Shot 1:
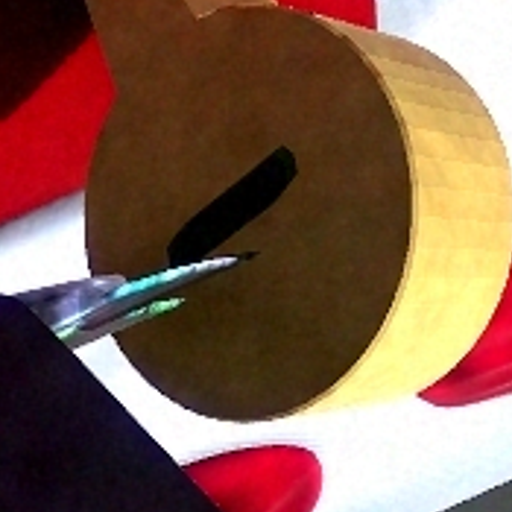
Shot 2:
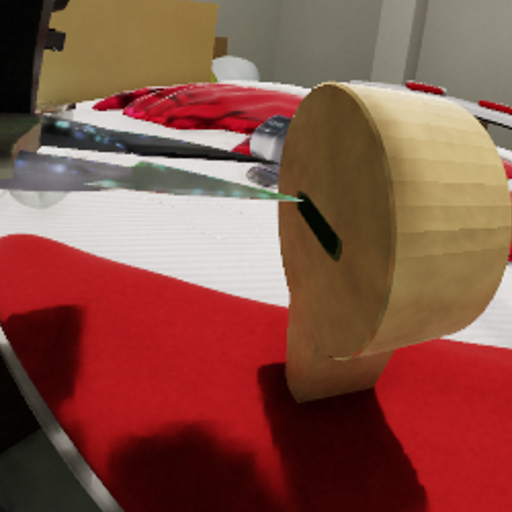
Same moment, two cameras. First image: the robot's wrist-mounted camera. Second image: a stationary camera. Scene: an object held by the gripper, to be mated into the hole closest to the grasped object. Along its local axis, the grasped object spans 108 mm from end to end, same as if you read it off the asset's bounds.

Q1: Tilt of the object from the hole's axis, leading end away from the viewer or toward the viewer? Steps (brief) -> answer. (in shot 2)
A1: If it were straight, the object would be seen about 71° from end-on
It's seen about 64° from end-on
Its back end leans 71 - 64 = 7° toward the viewer, so its leading end points away from the viewer
=> away
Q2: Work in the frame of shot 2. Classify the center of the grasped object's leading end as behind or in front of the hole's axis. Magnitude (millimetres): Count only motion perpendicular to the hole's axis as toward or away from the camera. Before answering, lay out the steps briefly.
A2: Shot 2: leading end at [296, 182], hole at [316, 222]
Shot 1: leading end at [226, 273], hole at [229, 212]
Let g be the gap along the axis, d the offset away from shot 2's camera, and s the offset downward in shot 2
s ≈ -7.9 mm
In shot 2 it looks 3.3 mm out along the axis: 0.93 g + 0.38 d + 0.02 s = 3.3
In shot 1 it looks 8.0 mm across the axis (down is positive): -0.89 d - 0.45 s = 8.0
Solving: g = 5.8 mm, d = -5.0 mm
=> 5.0 mm in front
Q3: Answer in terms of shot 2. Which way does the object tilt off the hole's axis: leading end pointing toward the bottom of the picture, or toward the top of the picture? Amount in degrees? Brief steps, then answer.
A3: Leading end at [296, 182]
30 mm back along its center line: [133, 158]
If it were straight, that would be at [132, 190]
The difference has a component of 29.5 px toward the top of the picture
At about 5.98 px/mm, that's 29.5 / 5.98 = 4.9 mm
Its back end leans asin(4.9 / 30) = 9° that way, so its leading end points toward the bottom of the picture
=> 9 deg down
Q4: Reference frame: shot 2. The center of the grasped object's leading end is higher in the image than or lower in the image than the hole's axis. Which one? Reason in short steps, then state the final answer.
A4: Leading end at [296, 182], hole at [316, 222]
Gap along the axis ≈ 5.8 mm
Pushed straight in, it lands at [324, 182]
Its miss has a component of 39.6 px toward the top of the picture
Scale that way ≈ 5.02 px/mm
Offset = 39.6 / 5.02 = 7.9 mm
=> higher
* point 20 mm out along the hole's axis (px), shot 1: [129, 205]
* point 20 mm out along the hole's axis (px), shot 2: [219, 228]
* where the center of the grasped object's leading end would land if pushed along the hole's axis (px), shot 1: [253, 274]
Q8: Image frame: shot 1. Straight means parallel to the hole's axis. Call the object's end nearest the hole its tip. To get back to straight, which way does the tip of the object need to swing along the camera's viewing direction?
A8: Toward the camera
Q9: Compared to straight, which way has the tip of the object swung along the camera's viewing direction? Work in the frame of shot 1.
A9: Away from the camera
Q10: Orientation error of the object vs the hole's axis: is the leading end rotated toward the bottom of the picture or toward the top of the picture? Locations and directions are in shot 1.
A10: up
